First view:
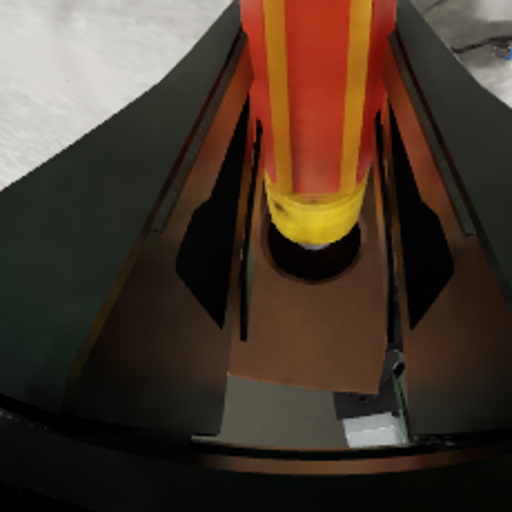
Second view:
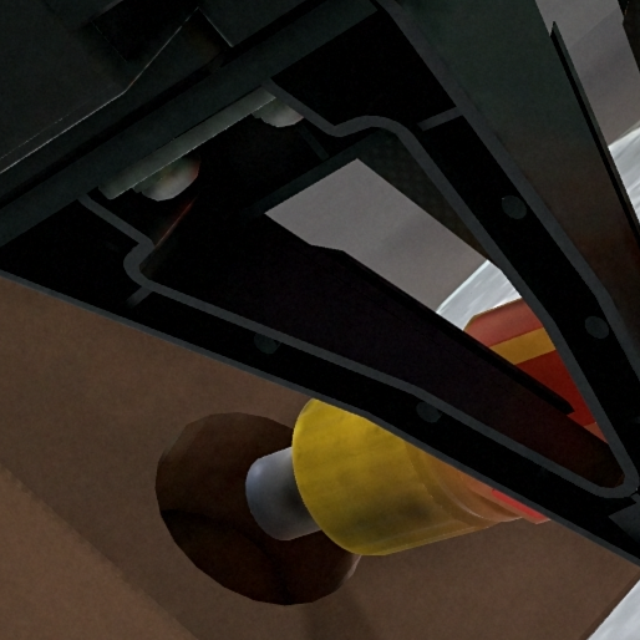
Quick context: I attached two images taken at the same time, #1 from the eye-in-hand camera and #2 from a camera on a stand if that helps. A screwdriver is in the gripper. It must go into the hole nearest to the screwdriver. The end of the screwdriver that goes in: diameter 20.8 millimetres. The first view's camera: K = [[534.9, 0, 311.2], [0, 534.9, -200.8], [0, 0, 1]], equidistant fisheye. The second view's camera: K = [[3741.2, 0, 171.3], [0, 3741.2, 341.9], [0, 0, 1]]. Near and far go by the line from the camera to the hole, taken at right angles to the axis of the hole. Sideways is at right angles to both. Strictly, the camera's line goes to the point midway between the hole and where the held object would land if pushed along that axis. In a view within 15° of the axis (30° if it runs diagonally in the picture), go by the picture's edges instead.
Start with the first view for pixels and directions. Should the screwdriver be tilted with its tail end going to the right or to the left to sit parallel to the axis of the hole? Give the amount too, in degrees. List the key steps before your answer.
Leading end at x=314, y=234
50 mm back along its center line: x=315, y=117
If it were straight, that would be at x=311, y=225
The difference has a component of 3.2 px to the right
At about 5.84 px/mm, that's 3.2 / 5.84 = 0.5 mm
Its tail end leans asin(0.5 / 50) = 1° that way, so its leading end points to the left
So: Left, 1 deg
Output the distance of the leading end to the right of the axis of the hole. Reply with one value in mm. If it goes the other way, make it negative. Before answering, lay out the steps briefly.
Leading end at x=314, y=234, hole at x=313, y=236
Gap along the axis ≈ 2.8 mm
Pushed straight in, it lands at x=314, y=234
Its miss has a component of 1.7 px to the right
Scale that way ≈ 4.03 px/mm
Offset = 1.7 / 4.03 = 0.4 mm
So: 0.4
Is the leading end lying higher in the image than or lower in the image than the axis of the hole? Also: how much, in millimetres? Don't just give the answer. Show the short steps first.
Leading end at x=314, y=234, hole at x=313, y=236
Gap along the axis ≈ 2.8 mm
Pushed straight in, it lands at x=314, y=234
Its miss has a component of 2.2 px toward the top of the picture
Scale that way ≈ 3.59 px/mm
Offset = 2.2 / 3.59 = 0.6 mm
So: Higher, 0.6 mm
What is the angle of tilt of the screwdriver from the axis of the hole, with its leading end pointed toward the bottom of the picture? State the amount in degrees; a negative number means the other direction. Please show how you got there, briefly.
Leading end at x=314, y=234
50 mm back along its center line: x=315, y=117
If it were straight, that would be at x=311, y=225
The difference has a component of 111.9 px toward the top of the picture
At about 5.33 px/mm, that's 111.9 / 5.33 = 21.0 mm
Its tail end leans asin(21.0 / 50) = 25° that way, so its leading end points toward the bottom of the picture
So: 25
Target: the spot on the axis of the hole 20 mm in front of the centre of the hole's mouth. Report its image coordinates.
x=312, y=234
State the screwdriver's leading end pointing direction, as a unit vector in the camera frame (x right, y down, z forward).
[0.00, 0.96, 0.29]
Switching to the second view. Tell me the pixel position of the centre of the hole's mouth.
x=260, y=507
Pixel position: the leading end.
x=272, y=499
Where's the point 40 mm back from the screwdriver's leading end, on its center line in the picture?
x=519, y=413
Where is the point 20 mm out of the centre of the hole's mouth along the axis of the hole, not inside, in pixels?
x=326, y=413
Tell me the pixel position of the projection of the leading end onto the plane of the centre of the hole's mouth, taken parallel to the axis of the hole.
x=263, y=512
